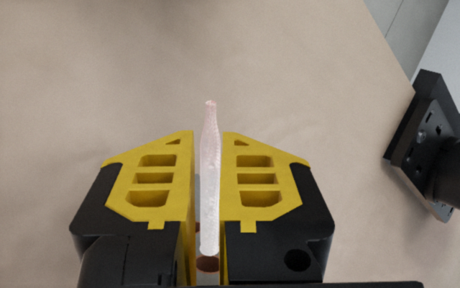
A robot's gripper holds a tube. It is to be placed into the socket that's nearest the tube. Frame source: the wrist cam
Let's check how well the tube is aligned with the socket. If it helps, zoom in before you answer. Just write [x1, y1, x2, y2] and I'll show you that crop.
[130, 148, 270, 288]
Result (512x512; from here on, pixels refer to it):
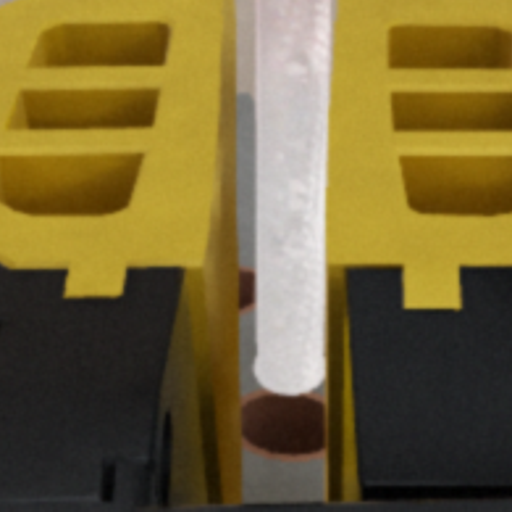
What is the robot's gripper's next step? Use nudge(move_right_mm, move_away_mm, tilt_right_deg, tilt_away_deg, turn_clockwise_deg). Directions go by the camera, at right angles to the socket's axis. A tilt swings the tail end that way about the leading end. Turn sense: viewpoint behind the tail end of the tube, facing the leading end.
nudge(0.4, -2.1, 4, 11, 0)
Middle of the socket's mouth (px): (288, 423)
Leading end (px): (290, 369)
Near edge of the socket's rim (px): (285, 455)
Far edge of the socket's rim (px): (291, 393)
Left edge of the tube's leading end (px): (254, 367)
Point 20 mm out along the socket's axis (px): (305, 252)
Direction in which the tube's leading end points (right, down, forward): [-0.03, 0.84, 0.54]
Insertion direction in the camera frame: [-0.10, 0.93, 0.37]
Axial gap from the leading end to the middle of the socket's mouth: 5 mm
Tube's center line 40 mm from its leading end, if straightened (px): (324, 9)
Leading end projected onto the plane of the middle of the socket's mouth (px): (285, 411)
